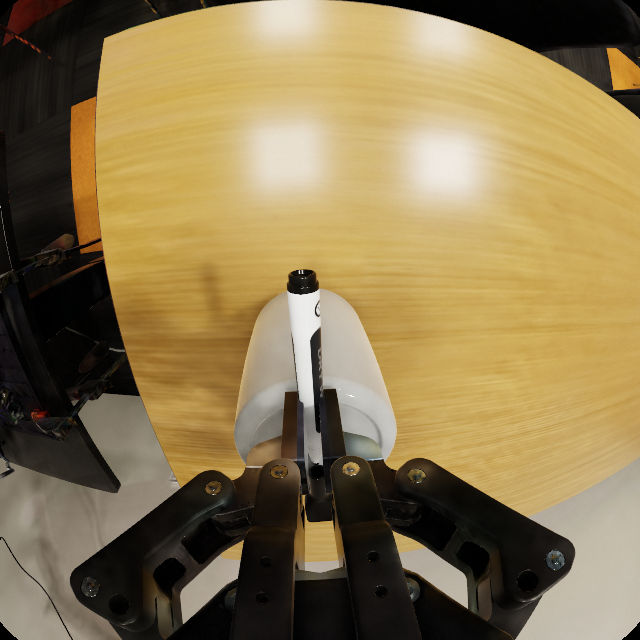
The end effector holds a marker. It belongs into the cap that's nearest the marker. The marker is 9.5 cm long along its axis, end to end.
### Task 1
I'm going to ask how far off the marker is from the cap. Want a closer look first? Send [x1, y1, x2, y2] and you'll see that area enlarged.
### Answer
[260, 410, 360, 510]
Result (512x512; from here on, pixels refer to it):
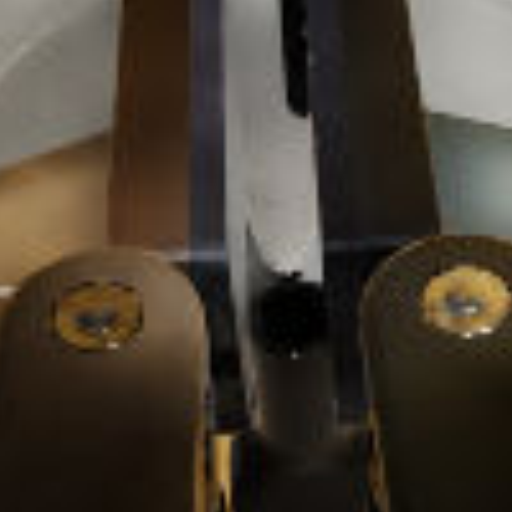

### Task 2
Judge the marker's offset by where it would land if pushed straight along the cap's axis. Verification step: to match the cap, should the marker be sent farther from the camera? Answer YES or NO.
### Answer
NO

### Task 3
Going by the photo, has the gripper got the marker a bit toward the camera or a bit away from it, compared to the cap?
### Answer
A bit away from the camera, 2 mm.

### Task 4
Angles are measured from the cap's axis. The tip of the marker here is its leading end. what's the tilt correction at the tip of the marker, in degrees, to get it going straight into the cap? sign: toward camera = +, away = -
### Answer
+2°

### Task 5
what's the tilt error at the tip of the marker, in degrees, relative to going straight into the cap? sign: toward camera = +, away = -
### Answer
-2°
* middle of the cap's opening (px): [295, 316]
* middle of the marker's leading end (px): [288, 283]
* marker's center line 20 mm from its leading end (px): [277, 149]
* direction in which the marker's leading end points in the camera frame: [0.04, 0.90, 0.44]
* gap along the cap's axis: 0.003 m
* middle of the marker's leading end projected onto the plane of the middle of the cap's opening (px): [290, 301]
